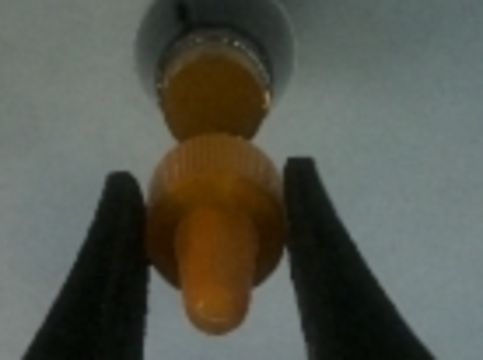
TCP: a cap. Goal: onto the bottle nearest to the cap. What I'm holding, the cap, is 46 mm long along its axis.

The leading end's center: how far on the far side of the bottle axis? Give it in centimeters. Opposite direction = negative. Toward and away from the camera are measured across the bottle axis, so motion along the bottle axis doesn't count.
1.69

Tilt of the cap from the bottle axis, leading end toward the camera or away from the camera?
toward

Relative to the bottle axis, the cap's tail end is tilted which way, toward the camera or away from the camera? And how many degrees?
5° away

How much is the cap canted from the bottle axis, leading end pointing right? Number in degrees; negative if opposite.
0
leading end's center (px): (215, 195)
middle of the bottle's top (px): (214, 107)
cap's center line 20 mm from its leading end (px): (216, 240)
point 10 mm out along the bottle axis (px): (213, 118)
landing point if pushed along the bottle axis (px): (215, 172)
